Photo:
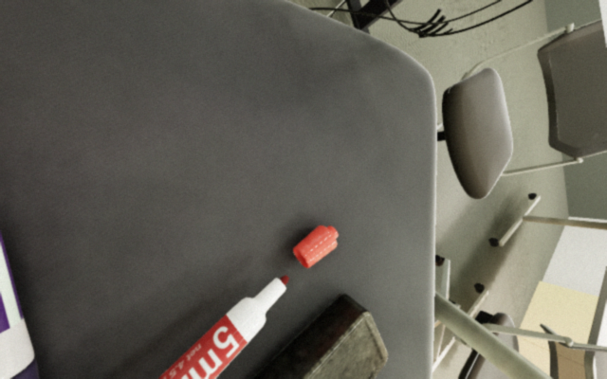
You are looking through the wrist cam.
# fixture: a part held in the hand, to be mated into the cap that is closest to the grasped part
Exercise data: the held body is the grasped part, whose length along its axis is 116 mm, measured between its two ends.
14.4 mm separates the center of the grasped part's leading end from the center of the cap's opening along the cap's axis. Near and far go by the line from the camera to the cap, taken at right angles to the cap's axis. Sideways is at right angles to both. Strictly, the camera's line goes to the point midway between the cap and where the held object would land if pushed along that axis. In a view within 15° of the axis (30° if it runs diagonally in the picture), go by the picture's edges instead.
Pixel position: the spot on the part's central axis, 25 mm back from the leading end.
(253, 311)

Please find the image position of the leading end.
(287, 276)

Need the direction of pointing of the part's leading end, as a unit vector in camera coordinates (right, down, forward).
[0.68, -0.54, 0.50]

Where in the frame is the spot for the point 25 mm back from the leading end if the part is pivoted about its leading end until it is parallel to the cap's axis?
(250, 308)

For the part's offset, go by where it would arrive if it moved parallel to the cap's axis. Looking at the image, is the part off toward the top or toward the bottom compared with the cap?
It's off toward the bottom of the image.

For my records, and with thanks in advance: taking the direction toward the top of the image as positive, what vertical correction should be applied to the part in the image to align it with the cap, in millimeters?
+4 mm

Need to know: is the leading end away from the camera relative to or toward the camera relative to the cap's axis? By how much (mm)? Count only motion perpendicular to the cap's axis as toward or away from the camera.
Can't tell exactly from this view: somewhere between 11 mm toward and 1 mm toward. I'd look again from closer, or from another side.

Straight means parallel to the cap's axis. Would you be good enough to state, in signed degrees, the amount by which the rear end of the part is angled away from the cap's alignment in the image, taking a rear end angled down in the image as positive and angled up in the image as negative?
+5°

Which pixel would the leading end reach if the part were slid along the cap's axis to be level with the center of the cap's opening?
(306, 261)

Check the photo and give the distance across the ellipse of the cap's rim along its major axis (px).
22

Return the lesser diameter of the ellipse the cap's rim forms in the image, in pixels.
6

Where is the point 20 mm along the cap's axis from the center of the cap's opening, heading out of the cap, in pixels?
(274, 279)

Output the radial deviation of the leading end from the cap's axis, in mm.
8
